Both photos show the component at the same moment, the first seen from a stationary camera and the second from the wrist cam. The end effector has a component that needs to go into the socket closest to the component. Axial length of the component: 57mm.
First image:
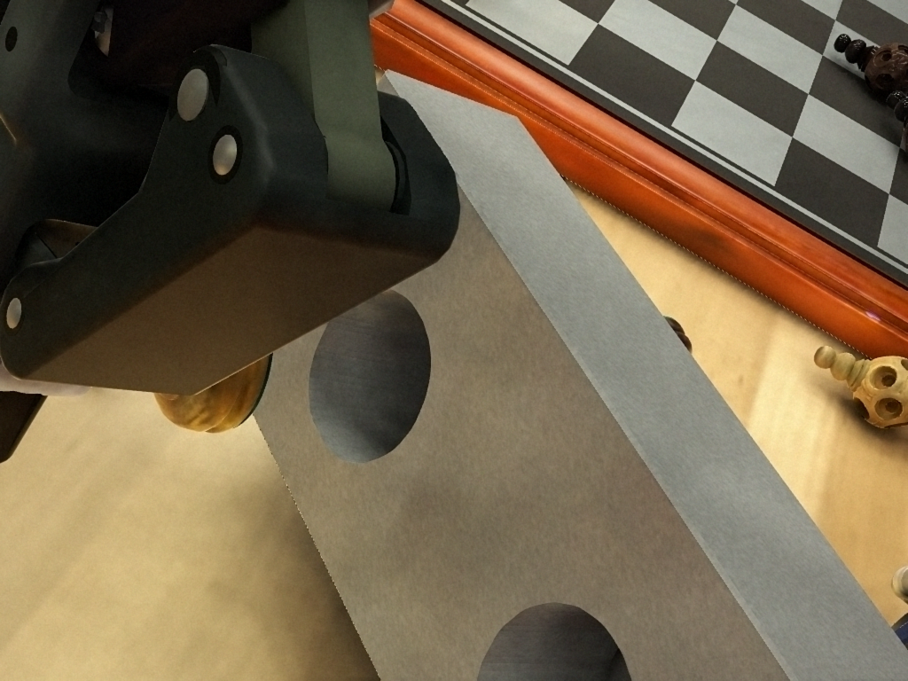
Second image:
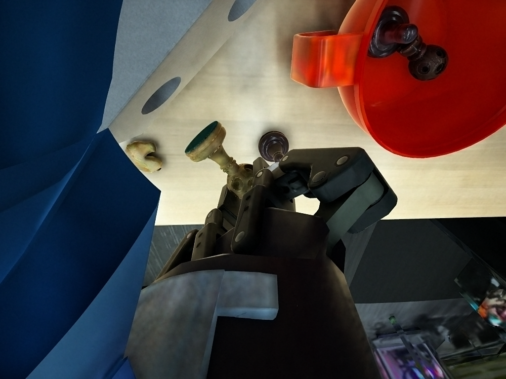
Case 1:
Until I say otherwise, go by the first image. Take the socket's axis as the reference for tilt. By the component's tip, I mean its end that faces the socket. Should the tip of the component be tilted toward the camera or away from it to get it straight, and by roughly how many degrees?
Away from the camera, 9°

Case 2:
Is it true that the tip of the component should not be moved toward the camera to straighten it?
Yes

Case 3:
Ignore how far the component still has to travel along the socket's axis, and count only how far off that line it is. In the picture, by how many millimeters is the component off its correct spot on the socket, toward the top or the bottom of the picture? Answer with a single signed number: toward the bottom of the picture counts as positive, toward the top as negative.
-2 mm

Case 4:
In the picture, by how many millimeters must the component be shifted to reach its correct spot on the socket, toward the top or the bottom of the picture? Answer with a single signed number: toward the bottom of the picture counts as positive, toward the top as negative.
+2 mm

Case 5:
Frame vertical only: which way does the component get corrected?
Toward the bottom

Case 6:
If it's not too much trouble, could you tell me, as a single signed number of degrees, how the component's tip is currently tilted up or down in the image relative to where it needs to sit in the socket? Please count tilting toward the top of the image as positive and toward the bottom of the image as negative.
+6°

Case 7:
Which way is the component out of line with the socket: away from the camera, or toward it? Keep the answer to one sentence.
It is out of line toward the camera.

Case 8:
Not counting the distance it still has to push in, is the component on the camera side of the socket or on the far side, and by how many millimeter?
On the camera side, 2 mm.
